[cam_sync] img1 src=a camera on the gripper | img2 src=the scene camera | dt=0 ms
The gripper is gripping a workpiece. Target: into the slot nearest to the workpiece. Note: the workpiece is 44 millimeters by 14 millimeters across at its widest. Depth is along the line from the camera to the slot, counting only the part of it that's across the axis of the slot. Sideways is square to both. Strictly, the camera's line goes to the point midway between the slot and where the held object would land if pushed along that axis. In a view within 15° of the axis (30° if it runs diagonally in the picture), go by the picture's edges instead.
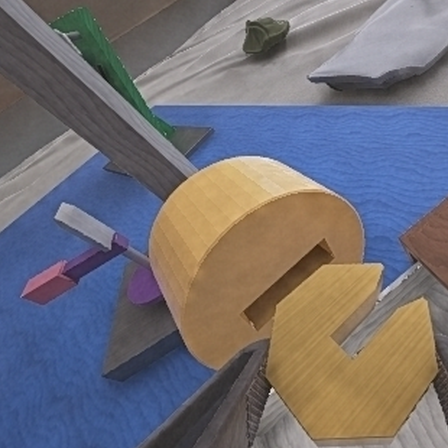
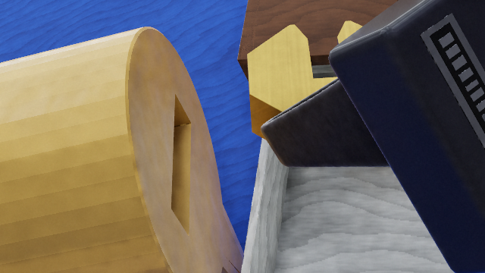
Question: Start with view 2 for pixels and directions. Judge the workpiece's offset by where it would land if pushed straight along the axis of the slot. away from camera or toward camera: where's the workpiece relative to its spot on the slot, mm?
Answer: toward camera, 20.0 mm
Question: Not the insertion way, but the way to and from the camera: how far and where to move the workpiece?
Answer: 20.0 mm farther from the camera
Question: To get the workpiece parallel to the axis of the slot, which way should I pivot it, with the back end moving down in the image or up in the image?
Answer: up
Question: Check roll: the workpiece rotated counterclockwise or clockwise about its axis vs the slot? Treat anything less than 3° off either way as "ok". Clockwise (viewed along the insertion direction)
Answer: clockwise
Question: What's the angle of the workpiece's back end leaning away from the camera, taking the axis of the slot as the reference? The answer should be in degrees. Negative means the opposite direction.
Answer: 11
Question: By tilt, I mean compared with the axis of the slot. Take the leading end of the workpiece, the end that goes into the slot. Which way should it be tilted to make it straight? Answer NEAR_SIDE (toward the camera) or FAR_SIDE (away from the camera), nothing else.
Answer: FAR_SIDE
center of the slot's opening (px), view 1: (291, 283)
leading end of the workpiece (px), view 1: (303, 294)
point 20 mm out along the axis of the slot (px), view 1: (318, 310)
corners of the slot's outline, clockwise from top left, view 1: (238, 314), (324, 237), (335, 257), (257, 331)
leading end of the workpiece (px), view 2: (249, 92)
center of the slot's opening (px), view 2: (181, 162)
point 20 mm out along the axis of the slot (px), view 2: (243, 149)
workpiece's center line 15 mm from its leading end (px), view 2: (302, 89)
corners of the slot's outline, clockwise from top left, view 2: (175, 93), (191, 122), (188, 236), (171, 208)
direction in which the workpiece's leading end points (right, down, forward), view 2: [-1.00, 0.07, 0.02]
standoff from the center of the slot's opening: 29.6 mm
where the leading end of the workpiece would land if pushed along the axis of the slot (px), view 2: (151, 115)
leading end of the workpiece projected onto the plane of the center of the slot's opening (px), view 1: (261, 251)
